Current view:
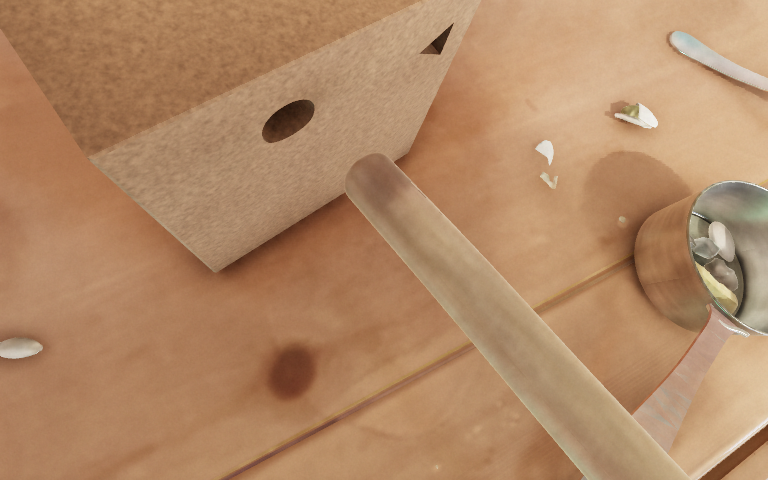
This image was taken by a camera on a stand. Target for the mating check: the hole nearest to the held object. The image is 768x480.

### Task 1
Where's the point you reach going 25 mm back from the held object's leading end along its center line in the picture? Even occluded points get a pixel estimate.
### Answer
x=440, y=257
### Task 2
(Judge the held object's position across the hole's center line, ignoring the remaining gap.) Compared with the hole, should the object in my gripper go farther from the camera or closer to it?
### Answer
It should go farther from the camera.
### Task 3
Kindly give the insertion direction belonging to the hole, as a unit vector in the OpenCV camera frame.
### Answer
[-0.60, -0.79, 0.12]
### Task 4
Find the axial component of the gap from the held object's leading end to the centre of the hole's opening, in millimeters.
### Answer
19.7
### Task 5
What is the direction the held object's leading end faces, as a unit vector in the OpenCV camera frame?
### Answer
[-0.62, -0.72, 0.30]
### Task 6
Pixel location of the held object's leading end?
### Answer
x=359, y=167
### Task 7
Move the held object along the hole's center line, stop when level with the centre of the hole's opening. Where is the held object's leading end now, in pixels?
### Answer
x=304, y=96
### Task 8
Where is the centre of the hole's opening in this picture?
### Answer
x=289, y=122
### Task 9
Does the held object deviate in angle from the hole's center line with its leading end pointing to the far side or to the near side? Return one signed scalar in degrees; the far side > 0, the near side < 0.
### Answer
10
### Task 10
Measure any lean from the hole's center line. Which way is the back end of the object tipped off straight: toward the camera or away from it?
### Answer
The back end is tipped toward the camera.
